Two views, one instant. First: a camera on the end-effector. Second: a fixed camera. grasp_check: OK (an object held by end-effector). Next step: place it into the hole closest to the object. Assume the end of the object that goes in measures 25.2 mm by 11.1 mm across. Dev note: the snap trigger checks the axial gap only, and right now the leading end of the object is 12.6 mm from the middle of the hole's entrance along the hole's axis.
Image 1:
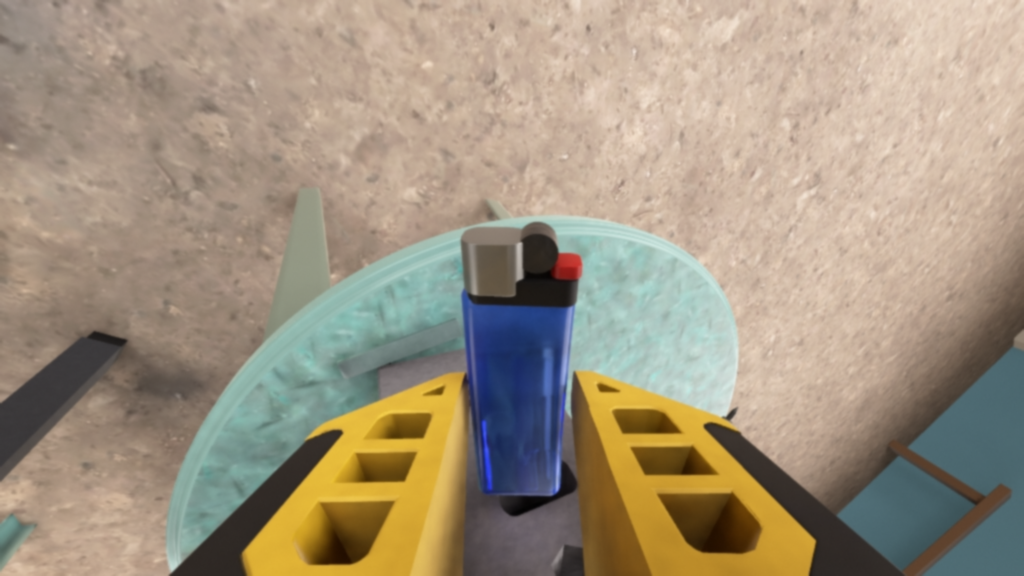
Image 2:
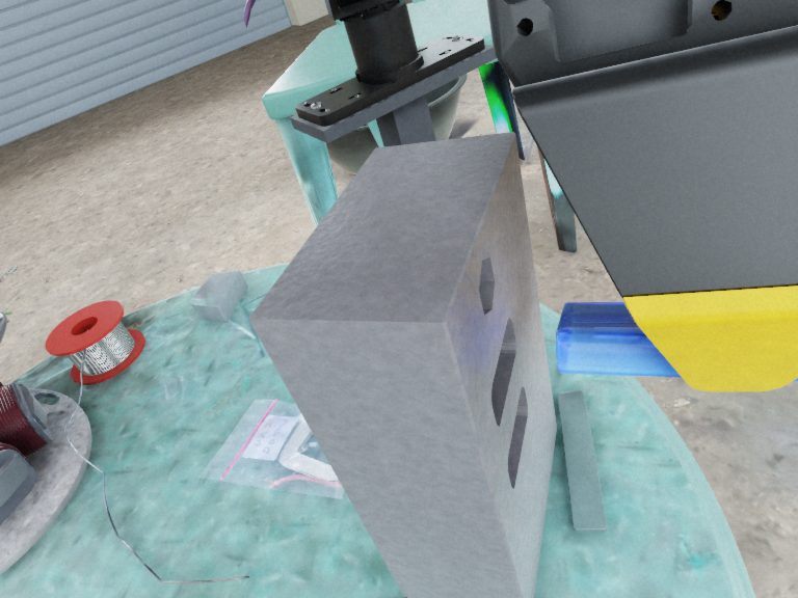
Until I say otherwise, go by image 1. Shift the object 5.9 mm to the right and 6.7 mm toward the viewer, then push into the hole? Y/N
No. That move goes the wrong way. Twist the object 25° anticlockwise, as seen from its rear end. Shift the object 5.9 mm to the right and 6.7 mm away from the viewer. Then guide it straight in.
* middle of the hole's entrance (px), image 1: (537, 486)
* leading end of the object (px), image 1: (519, 479)
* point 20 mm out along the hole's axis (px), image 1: (539, 446)
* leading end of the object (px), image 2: (560, 335)
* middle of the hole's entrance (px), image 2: (504, 368)
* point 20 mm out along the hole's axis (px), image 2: (591, 373)
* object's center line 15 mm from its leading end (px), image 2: (627, 335)
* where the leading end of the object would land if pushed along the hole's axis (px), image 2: (508, 334)
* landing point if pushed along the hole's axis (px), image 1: (518, 504)
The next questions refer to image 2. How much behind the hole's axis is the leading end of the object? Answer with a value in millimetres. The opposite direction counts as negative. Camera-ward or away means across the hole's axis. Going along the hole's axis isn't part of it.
3.2
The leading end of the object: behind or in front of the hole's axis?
behind
